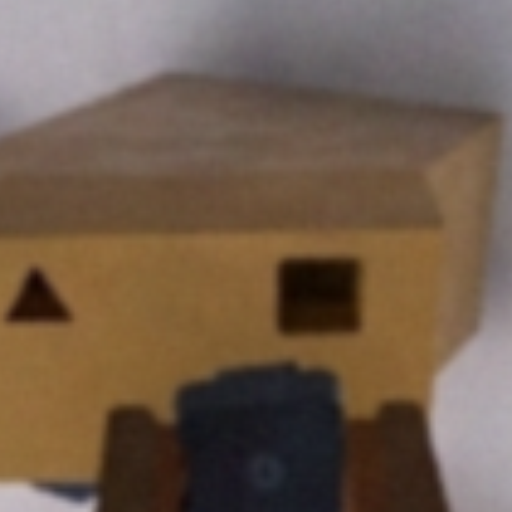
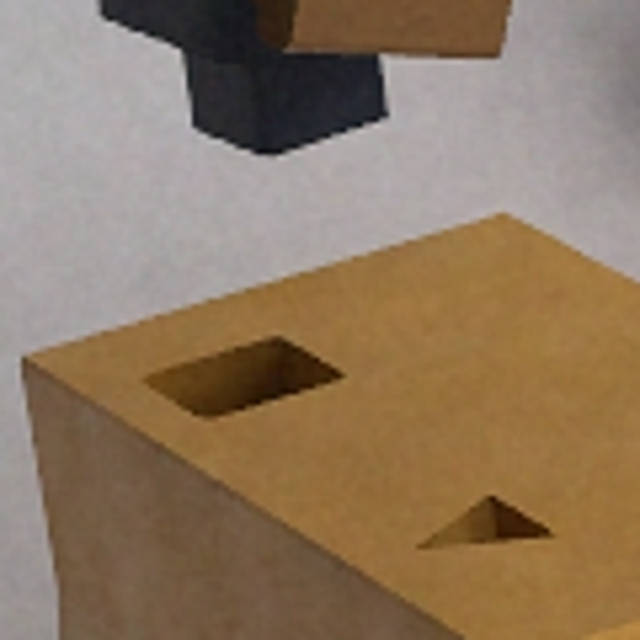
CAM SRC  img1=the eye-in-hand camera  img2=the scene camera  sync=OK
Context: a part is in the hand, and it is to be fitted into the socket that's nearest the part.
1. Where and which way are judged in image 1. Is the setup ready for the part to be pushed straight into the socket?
Not yet. Turn the part 6° clockwise, as seen from its back end. Move the part 8 mm to the right and 1 mm nearer to the camera. Then slide it straight in.
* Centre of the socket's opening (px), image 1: (320, 297)
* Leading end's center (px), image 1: (259, 401)
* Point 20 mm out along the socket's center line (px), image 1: (338, 396)
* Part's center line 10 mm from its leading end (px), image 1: (264, 459)
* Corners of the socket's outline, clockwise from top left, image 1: (277, 259), (364, 257), (361, 333), (276, 335)
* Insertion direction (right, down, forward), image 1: [-0.07, -0.48, 0.87]
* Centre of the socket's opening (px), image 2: (242, 377)
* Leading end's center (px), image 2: (290, 121)
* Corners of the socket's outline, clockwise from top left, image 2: (134, 378), (278, 334), (350, 377), (204, 421)
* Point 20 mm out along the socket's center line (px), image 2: (192, 55)
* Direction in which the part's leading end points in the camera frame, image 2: [0.10, 0.90, 0.42]
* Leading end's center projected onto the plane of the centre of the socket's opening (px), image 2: (332, 402)
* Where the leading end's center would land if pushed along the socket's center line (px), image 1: (251, 315)

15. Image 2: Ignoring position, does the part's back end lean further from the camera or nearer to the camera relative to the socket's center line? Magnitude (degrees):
0°
